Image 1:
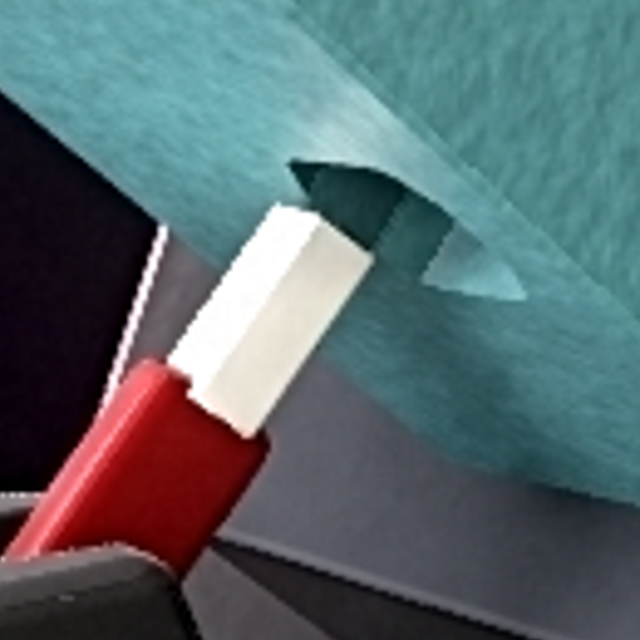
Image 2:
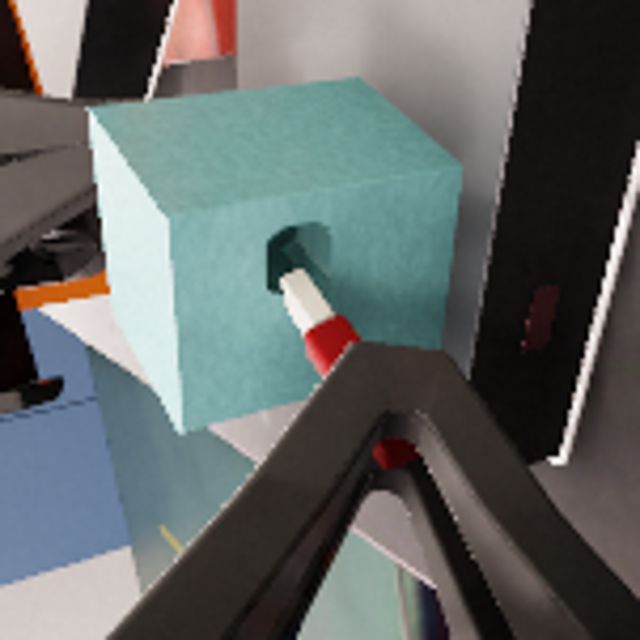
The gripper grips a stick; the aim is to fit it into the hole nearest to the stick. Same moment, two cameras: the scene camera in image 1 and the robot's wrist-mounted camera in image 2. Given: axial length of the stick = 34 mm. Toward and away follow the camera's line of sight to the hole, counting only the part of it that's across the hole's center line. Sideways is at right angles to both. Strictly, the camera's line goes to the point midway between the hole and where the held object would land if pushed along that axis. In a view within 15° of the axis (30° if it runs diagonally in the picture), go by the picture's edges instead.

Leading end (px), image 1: [326, 229]
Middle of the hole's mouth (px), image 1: [406, 230]
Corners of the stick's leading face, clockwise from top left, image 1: [276, 202], [318, 213], [378, 258], [333, 244]
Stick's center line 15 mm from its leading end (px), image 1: [149, 486]
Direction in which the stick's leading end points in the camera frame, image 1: [0.56, -0.83, 0.02]
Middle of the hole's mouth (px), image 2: [299, 259]
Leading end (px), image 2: [294, 289]
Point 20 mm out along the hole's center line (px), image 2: [360, 332]
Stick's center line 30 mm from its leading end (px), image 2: [392, 432]
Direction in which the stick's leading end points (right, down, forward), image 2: [-0.53, -0.69, 0.49]
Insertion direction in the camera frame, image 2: [-0.53, -0.58, 0.62]
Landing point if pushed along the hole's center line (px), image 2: [291, 285]
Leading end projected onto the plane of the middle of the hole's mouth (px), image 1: [339, 208]

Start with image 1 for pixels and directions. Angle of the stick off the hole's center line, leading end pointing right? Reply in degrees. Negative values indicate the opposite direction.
3

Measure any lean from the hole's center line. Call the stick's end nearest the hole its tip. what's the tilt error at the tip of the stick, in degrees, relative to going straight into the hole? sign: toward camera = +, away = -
+10°

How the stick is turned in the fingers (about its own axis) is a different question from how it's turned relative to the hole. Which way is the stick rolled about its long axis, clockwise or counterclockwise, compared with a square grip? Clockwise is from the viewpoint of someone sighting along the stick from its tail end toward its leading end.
Counterclockwise

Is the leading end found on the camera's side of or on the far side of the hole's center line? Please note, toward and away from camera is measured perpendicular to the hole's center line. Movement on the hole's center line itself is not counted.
Far side

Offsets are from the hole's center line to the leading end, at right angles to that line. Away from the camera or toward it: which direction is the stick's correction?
Toward the camera.

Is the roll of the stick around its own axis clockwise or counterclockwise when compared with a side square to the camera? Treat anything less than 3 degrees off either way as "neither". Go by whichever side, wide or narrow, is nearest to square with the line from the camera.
Clockwise

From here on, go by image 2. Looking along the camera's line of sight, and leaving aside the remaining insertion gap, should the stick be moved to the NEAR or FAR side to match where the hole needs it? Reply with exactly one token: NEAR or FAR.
NEAR

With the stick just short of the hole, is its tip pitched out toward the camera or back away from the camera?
Out toward the camera

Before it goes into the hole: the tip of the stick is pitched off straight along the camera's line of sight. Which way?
Toward the lens
